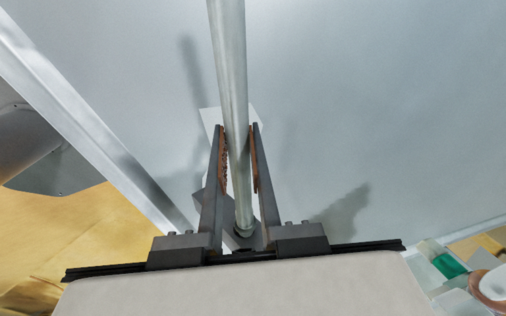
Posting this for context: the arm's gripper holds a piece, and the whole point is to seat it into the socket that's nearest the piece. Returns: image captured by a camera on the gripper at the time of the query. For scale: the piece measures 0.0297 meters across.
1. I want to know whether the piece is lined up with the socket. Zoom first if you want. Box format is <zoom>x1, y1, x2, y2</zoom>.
<zoom>190, 160, 310, 280</zoom>
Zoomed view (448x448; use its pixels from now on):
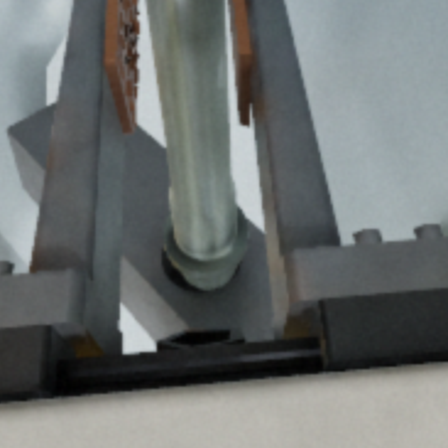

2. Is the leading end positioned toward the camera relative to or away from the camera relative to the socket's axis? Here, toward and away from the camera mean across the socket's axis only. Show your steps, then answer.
Leading end at (208, 262), socket at (202, 254)
Gap along the axis ≈ 1.8 mm
Pushed straight in, it lands at (209, 265)
Its miss has a component of 11.6 px toward the camera
Scale that way ≈ 2.33 px/mm
Offset = 11.6 / 2.33 = 5.0 mm
Final answer: Toward

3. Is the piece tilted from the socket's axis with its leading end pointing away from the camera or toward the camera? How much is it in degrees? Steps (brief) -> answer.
If it were straight, the piece would be seen about 35° from end-on
It's seen about 27° from end-on
Its rear end leans 35 - 27 = 8° toward the camera, so its leading end points away from the camera
Final answer: 8 degrees away
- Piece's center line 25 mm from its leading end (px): (205, 227)
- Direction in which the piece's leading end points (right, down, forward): [0.02, 0.75, 0.66]
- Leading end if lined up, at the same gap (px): (201, 251)
